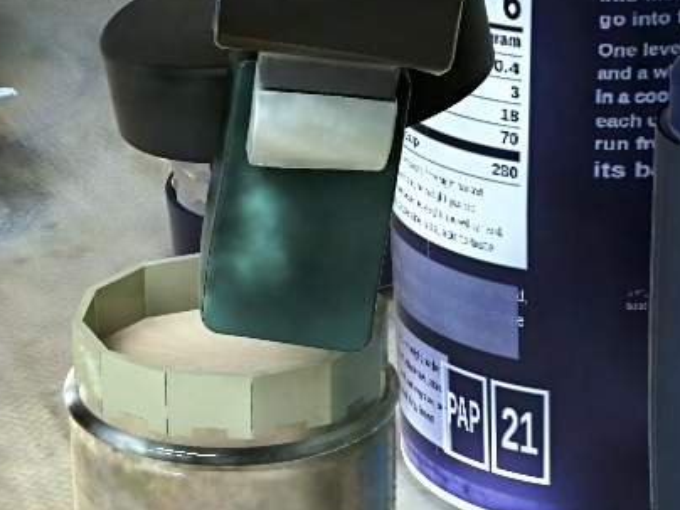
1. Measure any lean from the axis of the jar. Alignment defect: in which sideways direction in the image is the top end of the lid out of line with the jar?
Left
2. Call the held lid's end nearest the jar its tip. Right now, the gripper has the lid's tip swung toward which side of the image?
Right
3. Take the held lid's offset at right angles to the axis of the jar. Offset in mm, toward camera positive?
15 mm
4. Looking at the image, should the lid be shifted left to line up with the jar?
Yes
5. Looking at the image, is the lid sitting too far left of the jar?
No
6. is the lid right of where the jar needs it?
yes
